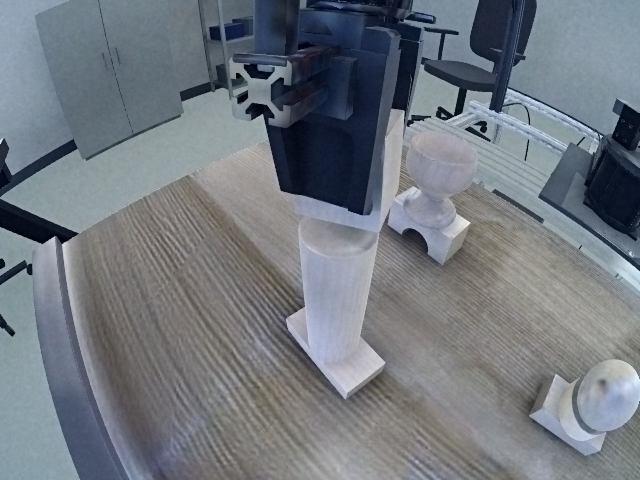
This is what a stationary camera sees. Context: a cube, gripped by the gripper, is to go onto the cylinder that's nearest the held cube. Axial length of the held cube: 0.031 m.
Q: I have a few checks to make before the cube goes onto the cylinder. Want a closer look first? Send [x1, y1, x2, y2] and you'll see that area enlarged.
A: [250, 130, 450, 330]
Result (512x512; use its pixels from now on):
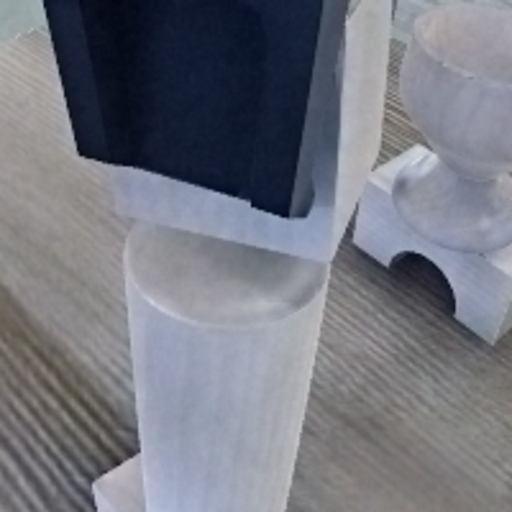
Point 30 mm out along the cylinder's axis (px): (234, 63)

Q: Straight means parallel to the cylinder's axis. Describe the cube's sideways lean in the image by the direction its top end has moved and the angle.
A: Left, 2.7°

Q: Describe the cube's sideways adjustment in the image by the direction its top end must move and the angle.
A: Right, 2.7°

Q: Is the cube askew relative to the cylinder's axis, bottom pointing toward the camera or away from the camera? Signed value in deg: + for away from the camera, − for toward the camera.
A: -5.1

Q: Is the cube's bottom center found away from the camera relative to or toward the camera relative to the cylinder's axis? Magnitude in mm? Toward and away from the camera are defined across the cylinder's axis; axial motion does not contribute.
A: Away, 5.0 mm

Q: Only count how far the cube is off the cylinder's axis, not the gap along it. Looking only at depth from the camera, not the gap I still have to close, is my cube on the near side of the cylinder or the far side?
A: It's on the far side.
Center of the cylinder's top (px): (227, 248)

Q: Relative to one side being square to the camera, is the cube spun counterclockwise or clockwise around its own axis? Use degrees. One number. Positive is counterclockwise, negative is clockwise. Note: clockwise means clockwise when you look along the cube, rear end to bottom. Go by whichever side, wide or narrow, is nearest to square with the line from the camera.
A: -19.6
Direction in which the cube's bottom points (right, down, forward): [0.05, 0.76, 0.65]
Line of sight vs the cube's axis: 56.8°
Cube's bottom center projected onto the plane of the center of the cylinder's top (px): (253, 226)
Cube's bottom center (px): (256, 180)
